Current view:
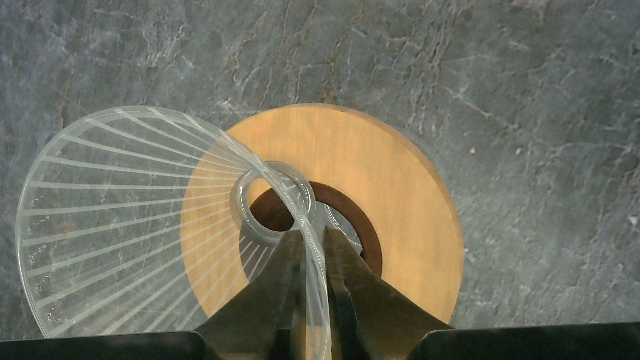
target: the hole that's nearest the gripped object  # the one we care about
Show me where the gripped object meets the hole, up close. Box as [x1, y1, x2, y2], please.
[70, 0, 430, 360]
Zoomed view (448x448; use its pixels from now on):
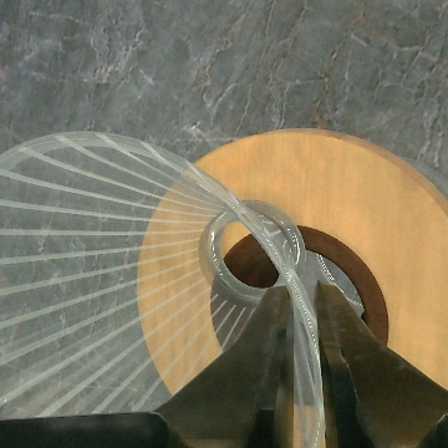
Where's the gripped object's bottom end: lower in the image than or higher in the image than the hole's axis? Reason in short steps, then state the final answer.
Leading end at [257, 250], hole at [295, 317]
Gap along the axis ≈ 1.3 mm
Pushed straight in, it lands at [258, 249]
Its miss has a component of 64.8 px up in the image
Scale that way ≈ 2.95 px/mm
Offset = 64.8 / 2.95 = 22.0 mm
Final answer: Higher
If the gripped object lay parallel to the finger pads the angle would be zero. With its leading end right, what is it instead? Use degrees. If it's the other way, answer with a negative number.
+20
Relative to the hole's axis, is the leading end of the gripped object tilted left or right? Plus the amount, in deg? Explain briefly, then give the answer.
Leading end at [257, 250]
50 mm back along its center line: [178, 308]
If it were straight, that would be at [175, 300]
The difference has a component of 2.9 px right
At about 3.51 px/mm, that's 2.9 / 3.51 = 0.8 mm
Its rear end leans asin(0.8 / 50) = 1° that way, so its leading end points left
Final answer: 1° left
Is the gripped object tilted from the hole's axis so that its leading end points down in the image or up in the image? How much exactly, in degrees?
2° up
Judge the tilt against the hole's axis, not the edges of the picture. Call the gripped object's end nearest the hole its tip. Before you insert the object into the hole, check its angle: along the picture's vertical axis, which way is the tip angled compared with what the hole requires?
Up
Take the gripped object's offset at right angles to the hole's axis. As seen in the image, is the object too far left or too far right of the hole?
Too far left
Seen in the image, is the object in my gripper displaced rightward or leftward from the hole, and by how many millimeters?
Leftward, 12.3 mm
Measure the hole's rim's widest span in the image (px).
145
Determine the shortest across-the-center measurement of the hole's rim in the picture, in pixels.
126
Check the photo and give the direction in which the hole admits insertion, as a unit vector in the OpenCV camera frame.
[0.34, -0.22, 0.92]
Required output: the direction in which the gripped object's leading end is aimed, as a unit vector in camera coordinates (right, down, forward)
[0.32, -0.26, 0.91]
